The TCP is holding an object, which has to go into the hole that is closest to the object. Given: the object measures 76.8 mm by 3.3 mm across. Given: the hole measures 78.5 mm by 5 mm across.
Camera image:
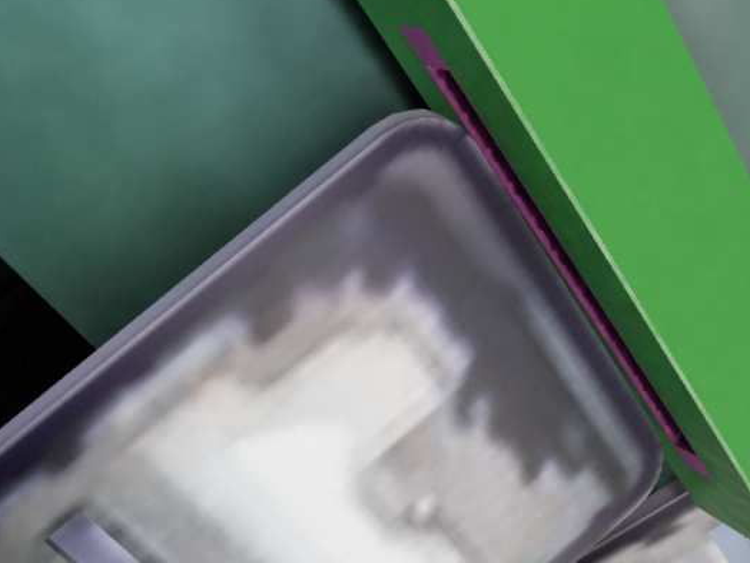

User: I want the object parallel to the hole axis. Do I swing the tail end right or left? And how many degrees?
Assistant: Right, 6°
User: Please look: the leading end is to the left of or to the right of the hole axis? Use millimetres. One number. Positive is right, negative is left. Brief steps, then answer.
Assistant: Leading end at (571,297), hole at (578,284)
Gap along the axis ≈ 2.1 mm
Pushed straight in, it lands at (581,286)
Its miss has a component of 3.3 px right
Scale that way ≈ 7.38 px/mm
Offset = 3.3 / 7.38 = 0.4 mm
Answer: 0.4
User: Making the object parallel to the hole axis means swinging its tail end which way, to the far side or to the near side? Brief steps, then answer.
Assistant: If it were straight, the object would be seen about 72° from end-on
It's seen about 78° from end-on
Its tail end leans 78 - 72 = 6° to the far side, so its leading end points to the near side
Answer: Near side
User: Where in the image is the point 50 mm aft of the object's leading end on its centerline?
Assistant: (292,536)
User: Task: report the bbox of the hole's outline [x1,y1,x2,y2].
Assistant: [426, 67, 698, 458]
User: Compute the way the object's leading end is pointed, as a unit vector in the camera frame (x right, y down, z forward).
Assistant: [0.77, -0.63, 0.09]
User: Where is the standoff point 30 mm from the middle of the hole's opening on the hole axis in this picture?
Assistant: (430,441)
